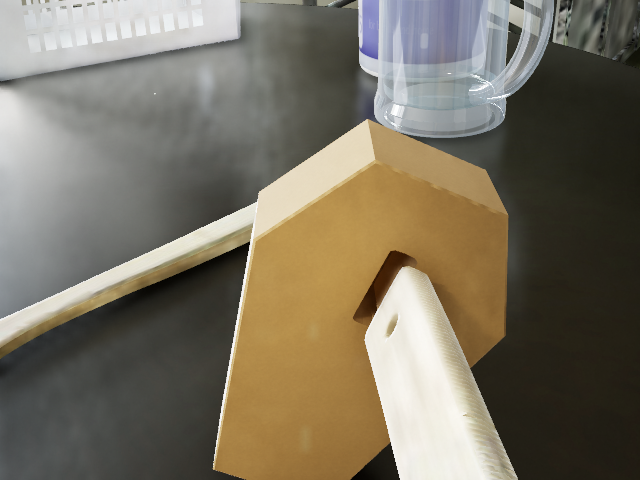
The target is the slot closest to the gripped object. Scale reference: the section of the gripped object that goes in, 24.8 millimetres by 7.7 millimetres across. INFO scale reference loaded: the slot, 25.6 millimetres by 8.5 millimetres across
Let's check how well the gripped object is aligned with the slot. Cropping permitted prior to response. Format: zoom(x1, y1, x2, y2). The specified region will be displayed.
zoom(230, 120, 590, 480)
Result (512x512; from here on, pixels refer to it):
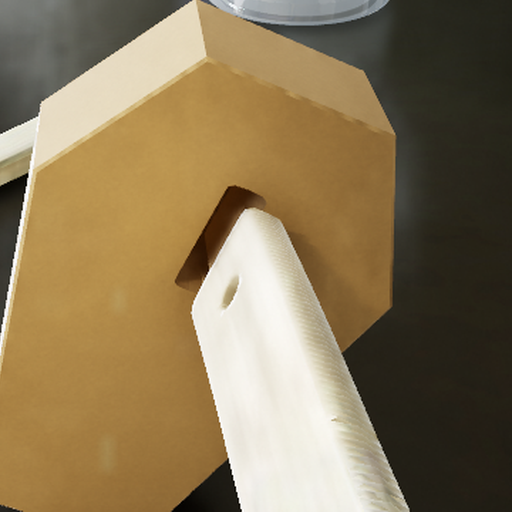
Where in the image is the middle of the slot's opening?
(219, 242)
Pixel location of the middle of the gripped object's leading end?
(233, 262)
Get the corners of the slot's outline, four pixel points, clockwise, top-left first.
(230, 182), (269, 198), (210, 298), (171, 284)
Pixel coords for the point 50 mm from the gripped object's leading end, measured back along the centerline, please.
(275, 397)
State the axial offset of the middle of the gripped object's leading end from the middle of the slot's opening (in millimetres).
8 mm
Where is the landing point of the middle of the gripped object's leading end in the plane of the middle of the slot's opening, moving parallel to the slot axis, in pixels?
(229, 238)
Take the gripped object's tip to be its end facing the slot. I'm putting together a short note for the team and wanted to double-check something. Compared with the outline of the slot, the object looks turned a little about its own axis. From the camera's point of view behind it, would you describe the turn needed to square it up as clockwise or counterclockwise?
Counterclockwise
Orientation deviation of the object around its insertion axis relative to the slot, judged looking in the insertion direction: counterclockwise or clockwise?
clockwise
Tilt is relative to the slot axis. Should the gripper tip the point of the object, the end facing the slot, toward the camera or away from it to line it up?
Toward the camera
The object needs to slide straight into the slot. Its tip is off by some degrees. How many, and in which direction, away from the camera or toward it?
11 degrees, away from the camera.
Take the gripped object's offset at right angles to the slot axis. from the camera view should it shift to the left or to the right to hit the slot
to the left
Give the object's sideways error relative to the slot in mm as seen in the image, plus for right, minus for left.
+2 mm
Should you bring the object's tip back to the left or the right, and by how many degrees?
The right, 3°
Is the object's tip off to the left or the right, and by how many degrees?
The left, 3°
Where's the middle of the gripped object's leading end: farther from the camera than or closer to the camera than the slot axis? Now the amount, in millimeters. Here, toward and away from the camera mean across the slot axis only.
0 mm
